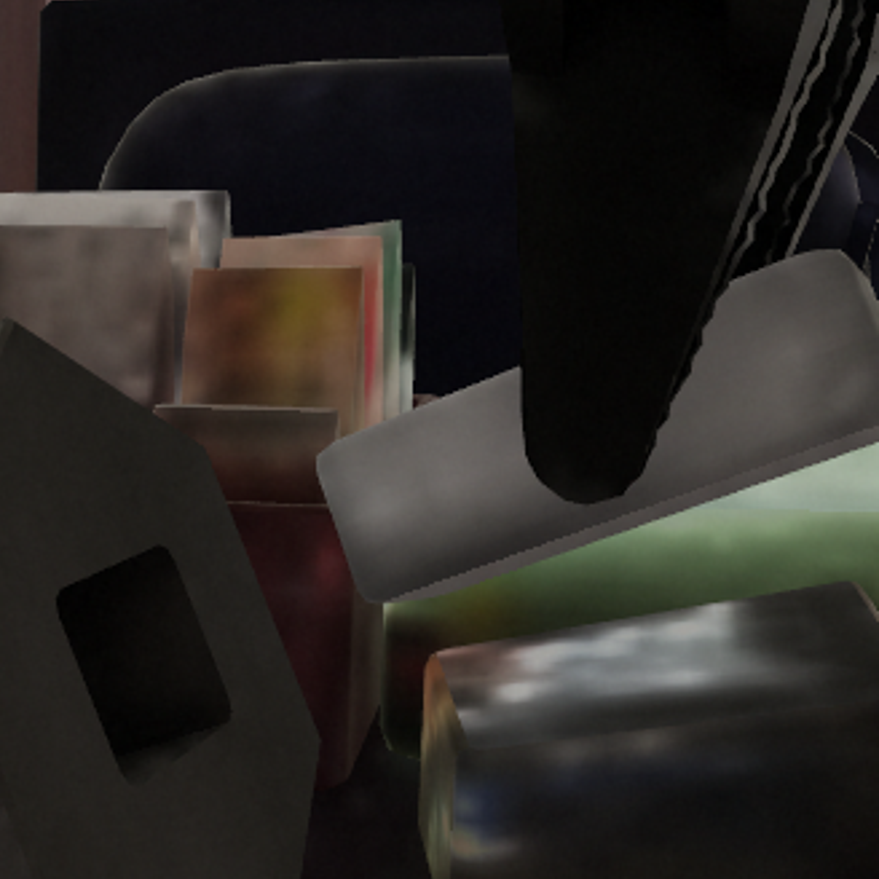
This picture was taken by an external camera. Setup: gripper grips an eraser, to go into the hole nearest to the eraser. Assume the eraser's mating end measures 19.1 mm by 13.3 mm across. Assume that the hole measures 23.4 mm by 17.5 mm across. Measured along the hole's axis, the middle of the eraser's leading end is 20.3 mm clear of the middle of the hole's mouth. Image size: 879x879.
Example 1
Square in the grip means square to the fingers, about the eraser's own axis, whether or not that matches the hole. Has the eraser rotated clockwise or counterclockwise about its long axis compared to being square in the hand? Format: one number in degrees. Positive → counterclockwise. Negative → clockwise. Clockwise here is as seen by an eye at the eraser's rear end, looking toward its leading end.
-8

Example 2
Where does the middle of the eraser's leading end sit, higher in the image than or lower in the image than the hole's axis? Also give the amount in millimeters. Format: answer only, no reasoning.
higher, 4.3 mm

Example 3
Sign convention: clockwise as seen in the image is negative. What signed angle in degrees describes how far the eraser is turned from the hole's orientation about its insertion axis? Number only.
-10

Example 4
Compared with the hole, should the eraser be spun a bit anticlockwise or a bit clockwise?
anticlockwise

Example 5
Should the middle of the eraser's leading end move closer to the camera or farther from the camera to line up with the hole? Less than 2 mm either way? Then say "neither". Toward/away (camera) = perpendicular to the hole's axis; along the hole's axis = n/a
closer

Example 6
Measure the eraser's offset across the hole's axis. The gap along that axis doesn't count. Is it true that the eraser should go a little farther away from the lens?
No

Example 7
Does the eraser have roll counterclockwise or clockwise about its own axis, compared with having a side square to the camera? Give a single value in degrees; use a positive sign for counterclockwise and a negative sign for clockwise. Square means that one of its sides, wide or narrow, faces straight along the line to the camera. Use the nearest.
-7
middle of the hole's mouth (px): (149, 659)
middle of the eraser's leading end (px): (363, 531)
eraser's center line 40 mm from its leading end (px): (860, 344)
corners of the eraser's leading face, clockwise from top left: (298, 454), (375, 459), (424, 602), (351, 612)
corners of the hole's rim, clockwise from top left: (49, 593), (167, 541), (236, 716), (129, 794)
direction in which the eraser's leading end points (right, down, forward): [-0.79, 0.33, 0.52]
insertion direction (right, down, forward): [-0.80, 0.32, 0.52]
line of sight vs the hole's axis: 62°
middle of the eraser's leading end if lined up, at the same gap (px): (358, 587)
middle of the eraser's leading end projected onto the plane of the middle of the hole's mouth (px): (160, 604)
